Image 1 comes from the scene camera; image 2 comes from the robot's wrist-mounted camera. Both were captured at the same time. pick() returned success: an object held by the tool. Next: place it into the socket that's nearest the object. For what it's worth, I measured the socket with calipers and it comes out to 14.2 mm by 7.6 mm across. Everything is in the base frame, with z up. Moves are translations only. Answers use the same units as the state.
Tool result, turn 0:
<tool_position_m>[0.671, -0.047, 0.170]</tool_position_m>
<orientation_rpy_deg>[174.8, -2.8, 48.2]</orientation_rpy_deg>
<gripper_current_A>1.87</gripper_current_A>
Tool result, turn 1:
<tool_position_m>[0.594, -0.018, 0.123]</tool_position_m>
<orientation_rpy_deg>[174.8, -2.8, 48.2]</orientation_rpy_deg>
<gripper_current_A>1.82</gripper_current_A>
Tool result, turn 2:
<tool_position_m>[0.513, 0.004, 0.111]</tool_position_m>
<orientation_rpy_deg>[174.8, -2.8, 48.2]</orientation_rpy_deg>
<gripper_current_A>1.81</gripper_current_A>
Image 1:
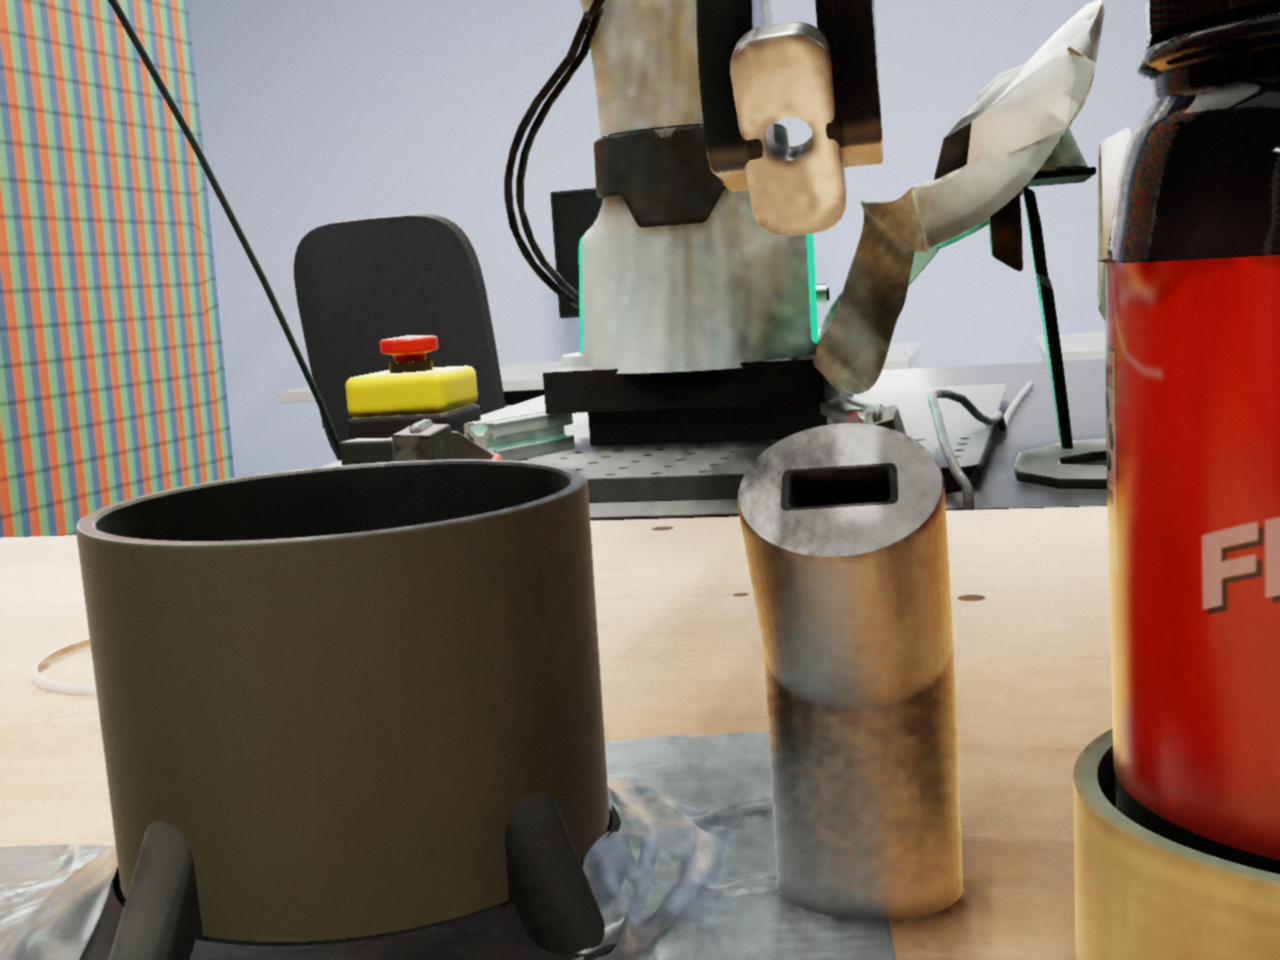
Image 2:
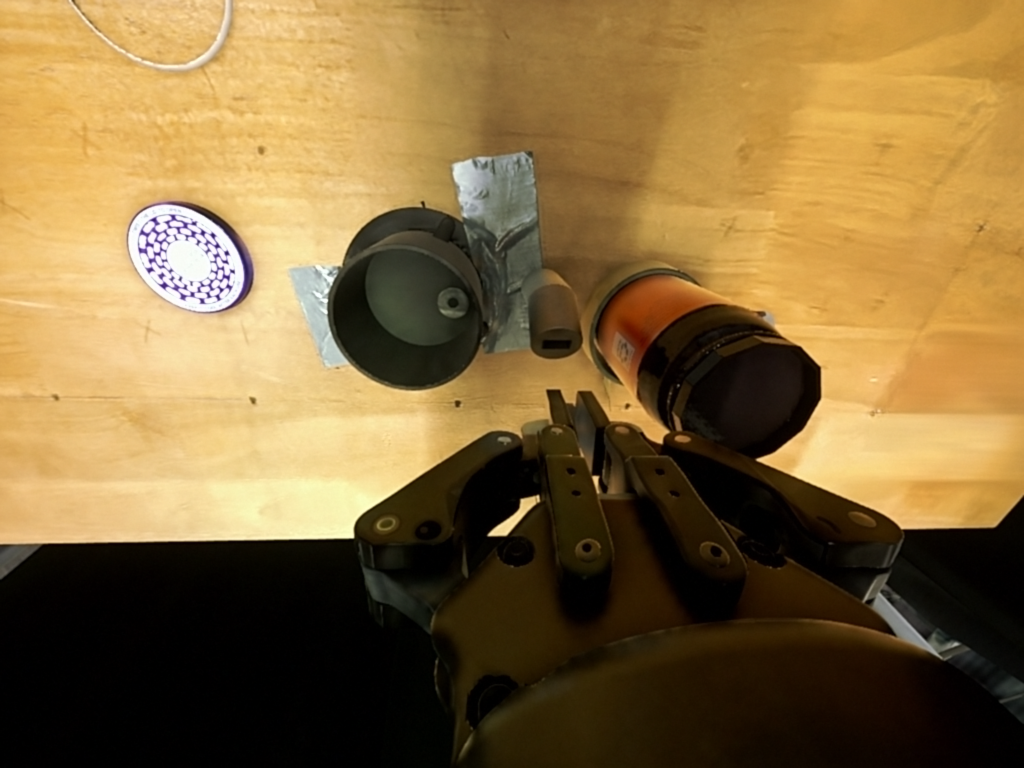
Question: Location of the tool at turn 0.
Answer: [0.671, -0.047, 0.170]
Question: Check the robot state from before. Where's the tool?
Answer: [0.513, 0.004, 0.111]
